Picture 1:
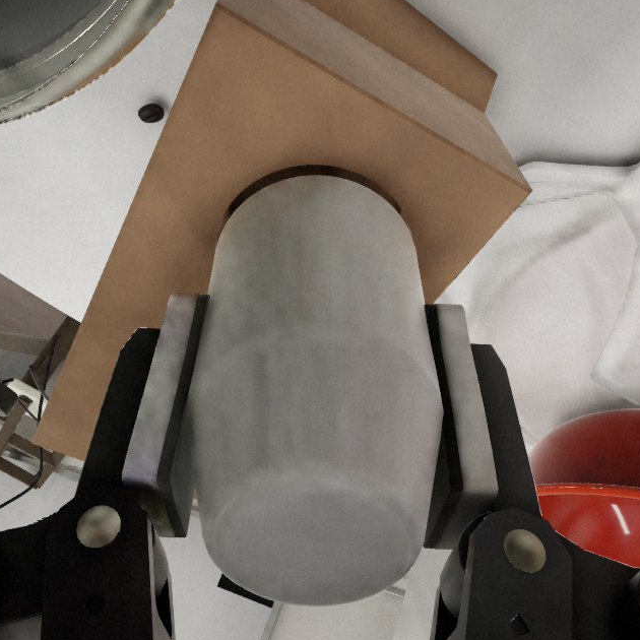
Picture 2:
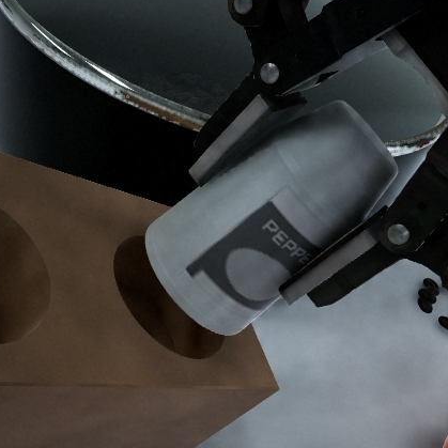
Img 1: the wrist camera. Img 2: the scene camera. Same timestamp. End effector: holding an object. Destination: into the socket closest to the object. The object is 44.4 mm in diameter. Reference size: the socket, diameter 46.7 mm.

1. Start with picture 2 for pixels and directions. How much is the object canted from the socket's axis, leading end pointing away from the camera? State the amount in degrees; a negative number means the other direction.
-4.5

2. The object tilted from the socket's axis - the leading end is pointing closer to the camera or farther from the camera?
closer

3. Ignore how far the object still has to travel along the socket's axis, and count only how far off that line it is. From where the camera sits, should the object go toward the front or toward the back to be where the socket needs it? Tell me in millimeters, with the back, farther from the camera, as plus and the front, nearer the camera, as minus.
-2.6 mm

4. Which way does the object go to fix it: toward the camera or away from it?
Toward the camera, 2.6 mm.
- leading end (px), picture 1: (315, 271)
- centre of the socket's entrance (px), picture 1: (313, 257)
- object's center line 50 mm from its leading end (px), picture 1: (313, 431)
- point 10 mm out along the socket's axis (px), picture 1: (313, 281)
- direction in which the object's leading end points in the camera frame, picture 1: [0.03, -0.55, 0.83]
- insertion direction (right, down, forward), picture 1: [0.03, -0.62, 0.79]
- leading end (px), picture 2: (196, 276)
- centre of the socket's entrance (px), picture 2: (172, 294)
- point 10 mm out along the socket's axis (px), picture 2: (193, 277)
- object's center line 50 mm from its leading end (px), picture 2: (315, 179)
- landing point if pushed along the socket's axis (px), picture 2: (176, 293)
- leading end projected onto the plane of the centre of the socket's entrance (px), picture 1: (315, 248)
